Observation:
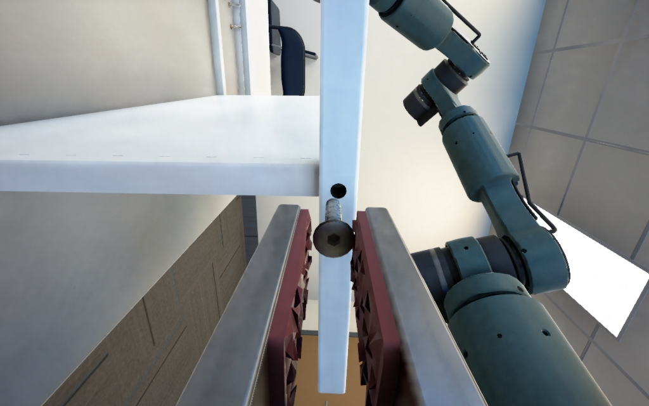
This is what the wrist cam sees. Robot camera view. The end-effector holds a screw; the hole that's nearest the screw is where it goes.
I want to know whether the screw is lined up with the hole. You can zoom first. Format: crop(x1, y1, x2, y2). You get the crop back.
crop(260, 120, 390, 250)
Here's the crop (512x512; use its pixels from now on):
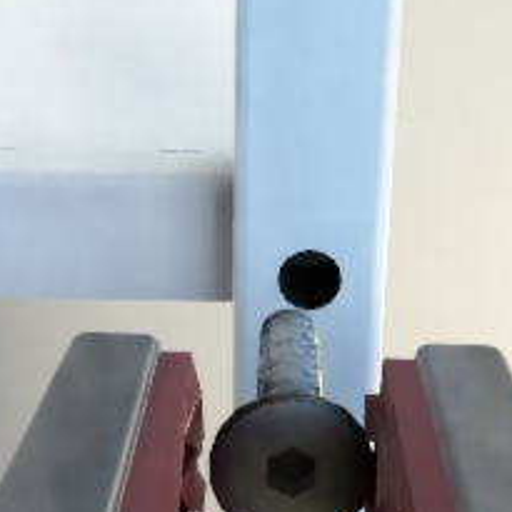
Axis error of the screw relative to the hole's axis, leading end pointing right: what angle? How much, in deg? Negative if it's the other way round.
-1
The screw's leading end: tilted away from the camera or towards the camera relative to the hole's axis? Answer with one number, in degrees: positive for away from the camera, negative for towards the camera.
4
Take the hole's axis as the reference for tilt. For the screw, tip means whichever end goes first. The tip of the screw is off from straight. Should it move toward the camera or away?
toward
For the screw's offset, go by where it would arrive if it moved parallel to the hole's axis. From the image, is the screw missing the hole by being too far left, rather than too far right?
Yes
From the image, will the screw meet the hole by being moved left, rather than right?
No
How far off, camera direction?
2.9 mm too close to the camera.
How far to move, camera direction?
2.9 mm away from the camera.
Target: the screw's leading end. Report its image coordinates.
(288, 333)
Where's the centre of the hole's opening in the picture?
(309, 280)
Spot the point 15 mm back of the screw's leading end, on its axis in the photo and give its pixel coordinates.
(290, 404)
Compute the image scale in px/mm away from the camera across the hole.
9.3
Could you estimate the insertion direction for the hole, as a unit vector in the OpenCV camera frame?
[0.03, -0.39, 0.92]
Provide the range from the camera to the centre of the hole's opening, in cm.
11.5 cm
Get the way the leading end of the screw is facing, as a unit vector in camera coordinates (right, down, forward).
[0.02, -0.33, 0.94]
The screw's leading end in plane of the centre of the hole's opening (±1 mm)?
No
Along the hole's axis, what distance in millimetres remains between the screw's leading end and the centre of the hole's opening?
20.0 mm
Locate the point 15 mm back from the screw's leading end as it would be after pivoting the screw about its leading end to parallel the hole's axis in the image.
(287, 417)
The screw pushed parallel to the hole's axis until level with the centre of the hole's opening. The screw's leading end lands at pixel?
(290, 253)
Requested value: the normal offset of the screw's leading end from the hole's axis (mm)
3.5
